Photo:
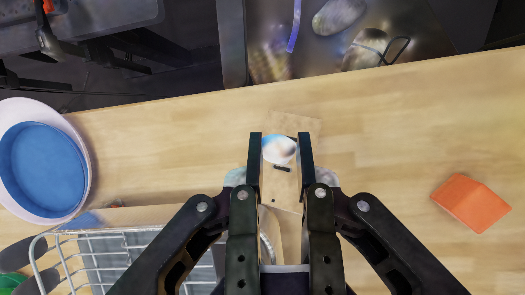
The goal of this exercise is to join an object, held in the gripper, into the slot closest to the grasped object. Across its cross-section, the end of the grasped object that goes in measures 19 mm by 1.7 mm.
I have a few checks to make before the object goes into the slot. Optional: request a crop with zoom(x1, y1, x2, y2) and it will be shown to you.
zoom(240, 100, 340, 200)
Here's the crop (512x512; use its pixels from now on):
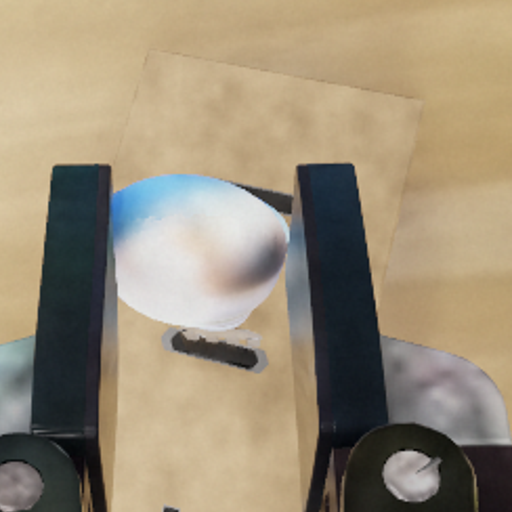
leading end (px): (222, 340)
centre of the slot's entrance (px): (214, 350)
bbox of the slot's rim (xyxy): [170, 332, 258, 367]
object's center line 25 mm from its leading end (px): (219, 329)
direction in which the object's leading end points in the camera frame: [0.12, 0.18, 0.98]
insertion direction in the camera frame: [0.15, 0.32, 0.94]

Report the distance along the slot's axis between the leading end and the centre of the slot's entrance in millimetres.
Can't tell exactly when looking along the axis: probably 0 to 26 mm. A side view would help.
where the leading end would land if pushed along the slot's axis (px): (225, 348)
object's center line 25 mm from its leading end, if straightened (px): (215, 312)

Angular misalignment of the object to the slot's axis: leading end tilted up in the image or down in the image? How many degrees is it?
8° up

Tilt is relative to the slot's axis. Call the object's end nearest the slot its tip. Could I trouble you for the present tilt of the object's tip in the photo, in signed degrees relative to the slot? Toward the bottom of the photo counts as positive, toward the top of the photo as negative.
-8°

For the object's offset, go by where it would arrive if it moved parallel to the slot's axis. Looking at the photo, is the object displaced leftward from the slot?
No

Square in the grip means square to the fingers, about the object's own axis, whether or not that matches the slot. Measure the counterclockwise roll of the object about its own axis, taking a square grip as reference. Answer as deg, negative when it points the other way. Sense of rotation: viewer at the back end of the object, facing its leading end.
-8

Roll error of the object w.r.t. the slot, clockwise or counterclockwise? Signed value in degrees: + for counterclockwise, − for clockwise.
+8

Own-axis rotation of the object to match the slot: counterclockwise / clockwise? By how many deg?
8° clockwise

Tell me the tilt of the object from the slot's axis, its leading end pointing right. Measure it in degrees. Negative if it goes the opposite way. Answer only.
-2

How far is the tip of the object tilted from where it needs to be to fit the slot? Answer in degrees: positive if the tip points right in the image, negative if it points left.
-2°
